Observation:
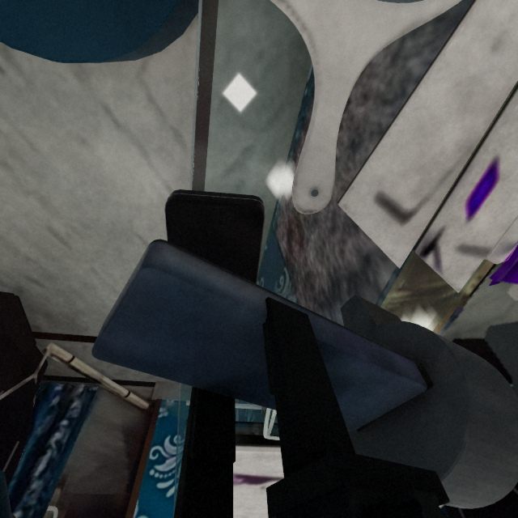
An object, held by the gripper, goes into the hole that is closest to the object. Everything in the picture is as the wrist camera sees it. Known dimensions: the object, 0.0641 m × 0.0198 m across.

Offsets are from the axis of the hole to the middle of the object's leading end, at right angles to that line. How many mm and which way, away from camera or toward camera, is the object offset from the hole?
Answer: 1.6 mm toward the camera.
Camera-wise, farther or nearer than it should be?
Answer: Nearer
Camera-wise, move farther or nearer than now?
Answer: Farther
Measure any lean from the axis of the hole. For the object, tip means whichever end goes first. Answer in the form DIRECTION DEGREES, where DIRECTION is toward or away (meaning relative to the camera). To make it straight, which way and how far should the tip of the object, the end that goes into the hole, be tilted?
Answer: toward 4
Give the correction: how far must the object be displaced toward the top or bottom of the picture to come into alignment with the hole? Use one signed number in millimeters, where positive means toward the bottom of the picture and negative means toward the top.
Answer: -2.1 mm
